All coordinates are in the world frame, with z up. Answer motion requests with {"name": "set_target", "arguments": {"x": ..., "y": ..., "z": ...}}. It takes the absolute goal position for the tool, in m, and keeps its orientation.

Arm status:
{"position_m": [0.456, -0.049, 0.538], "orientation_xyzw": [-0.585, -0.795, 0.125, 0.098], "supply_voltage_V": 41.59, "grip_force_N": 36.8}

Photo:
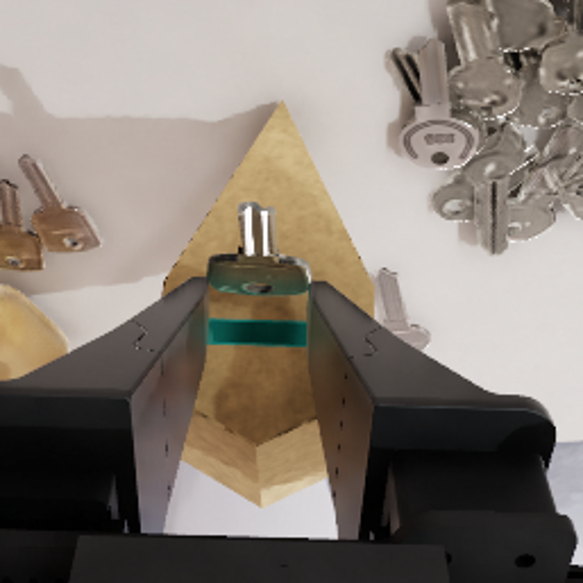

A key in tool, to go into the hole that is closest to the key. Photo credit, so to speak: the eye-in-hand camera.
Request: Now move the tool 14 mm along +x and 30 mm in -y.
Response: {"name": "set_target", "arguments": {"x": 0.470, "y": -0.079, "z": 0.538}}
